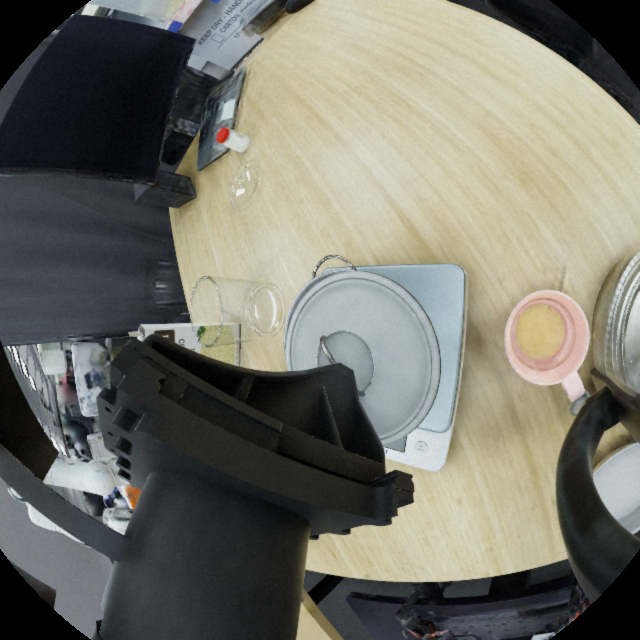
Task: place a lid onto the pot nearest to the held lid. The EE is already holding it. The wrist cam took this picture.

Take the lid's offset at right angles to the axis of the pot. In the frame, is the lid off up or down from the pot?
down
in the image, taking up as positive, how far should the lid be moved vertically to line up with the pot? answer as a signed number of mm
+12.8 mm
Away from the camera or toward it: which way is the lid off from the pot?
toward
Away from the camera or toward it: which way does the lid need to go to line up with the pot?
away
